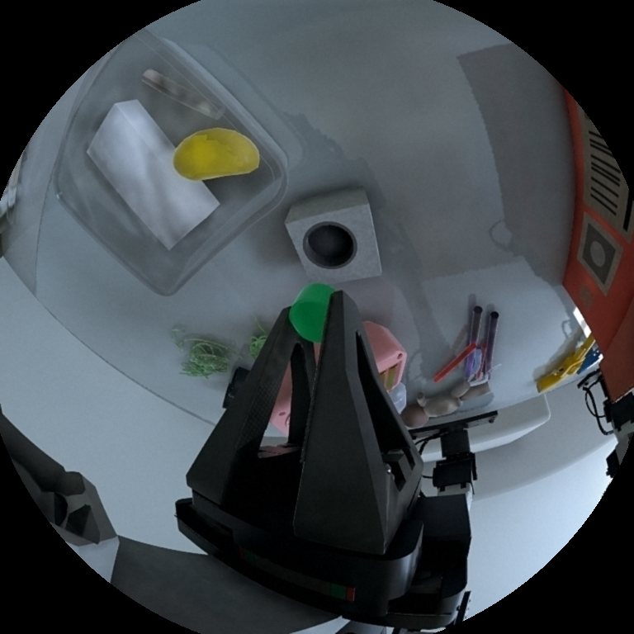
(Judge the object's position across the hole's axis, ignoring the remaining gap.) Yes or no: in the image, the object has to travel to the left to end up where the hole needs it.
No

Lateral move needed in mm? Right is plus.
2 mm

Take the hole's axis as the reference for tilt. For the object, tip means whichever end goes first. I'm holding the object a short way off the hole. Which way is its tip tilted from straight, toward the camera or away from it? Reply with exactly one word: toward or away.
away

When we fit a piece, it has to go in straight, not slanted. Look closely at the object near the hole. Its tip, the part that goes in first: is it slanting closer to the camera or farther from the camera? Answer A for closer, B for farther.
B

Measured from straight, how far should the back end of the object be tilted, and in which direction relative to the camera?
10.0°, away from the camera

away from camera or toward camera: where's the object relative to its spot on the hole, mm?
away from camera, 12 mm

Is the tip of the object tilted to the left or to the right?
The tip is tilted to the right.

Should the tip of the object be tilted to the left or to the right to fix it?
The tip should be tilted to the left.

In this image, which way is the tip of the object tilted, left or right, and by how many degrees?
Right, 11.3 degrees
